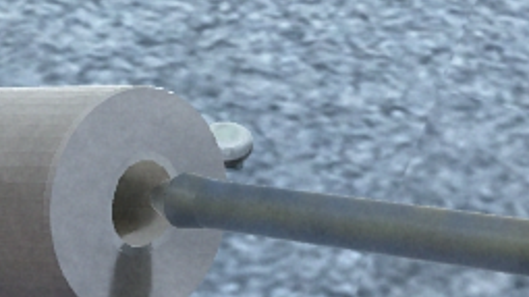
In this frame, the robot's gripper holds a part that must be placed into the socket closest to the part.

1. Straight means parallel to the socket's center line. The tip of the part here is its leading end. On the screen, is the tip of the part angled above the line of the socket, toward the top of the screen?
Yes
